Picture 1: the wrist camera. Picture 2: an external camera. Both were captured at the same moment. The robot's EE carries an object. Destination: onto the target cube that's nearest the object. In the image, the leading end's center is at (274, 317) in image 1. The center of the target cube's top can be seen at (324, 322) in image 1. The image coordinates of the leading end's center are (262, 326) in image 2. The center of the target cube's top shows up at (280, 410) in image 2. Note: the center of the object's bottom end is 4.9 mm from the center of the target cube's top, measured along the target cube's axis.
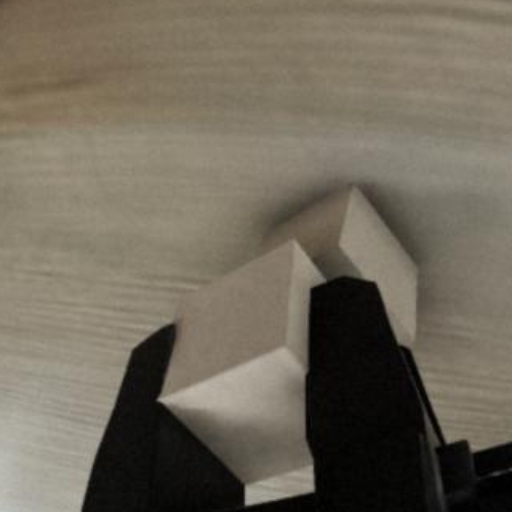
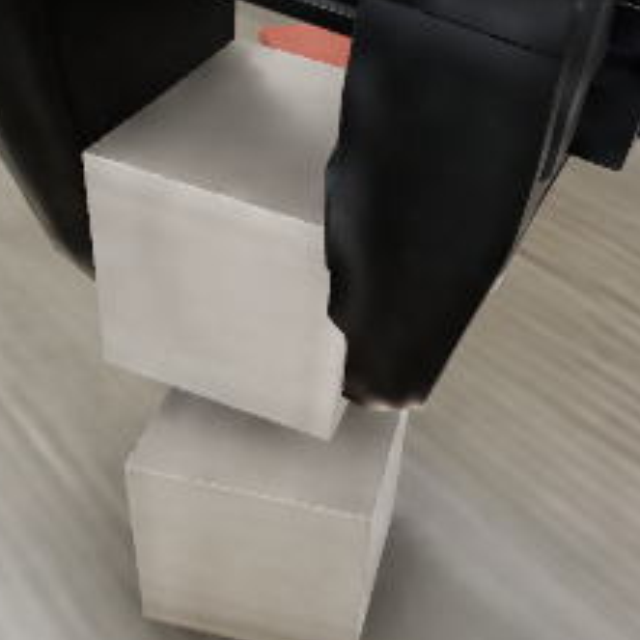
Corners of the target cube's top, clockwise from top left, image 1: (232, 303), (338, 243), (416, 341), (311, 386)
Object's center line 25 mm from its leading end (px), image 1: (263, 412)
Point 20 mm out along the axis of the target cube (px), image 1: (308, 389)
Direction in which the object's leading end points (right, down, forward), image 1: [0.07, -0.69, 0.72]
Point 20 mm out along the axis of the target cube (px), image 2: (284, 267)
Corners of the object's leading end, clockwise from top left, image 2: (207, 231), (402, 294), (329, 443), (104, 363)
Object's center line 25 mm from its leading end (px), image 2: (275, 151)
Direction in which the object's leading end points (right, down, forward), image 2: [-0.11, 0.65, 0.75]
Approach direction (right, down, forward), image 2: [-0.06, 0.74, 0.67]
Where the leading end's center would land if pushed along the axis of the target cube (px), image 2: (262, 357)
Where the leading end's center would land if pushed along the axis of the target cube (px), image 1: (278, 302)
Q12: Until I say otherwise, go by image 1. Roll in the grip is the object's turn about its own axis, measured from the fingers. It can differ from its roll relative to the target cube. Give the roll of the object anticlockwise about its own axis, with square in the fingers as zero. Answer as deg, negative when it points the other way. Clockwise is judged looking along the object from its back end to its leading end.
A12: 6
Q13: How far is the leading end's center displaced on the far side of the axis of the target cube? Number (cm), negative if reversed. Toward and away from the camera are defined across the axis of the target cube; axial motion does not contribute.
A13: -0.2
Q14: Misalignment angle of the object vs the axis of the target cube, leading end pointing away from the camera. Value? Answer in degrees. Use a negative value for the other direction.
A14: 0
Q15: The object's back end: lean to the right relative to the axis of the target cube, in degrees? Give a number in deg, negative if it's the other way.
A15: 8
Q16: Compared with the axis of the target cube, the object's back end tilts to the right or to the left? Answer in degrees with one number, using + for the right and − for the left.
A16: 8
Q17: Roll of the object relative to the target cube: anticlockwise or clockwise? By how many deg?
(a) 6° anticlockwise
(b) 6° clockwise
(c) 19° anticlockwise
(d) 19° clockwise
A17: b
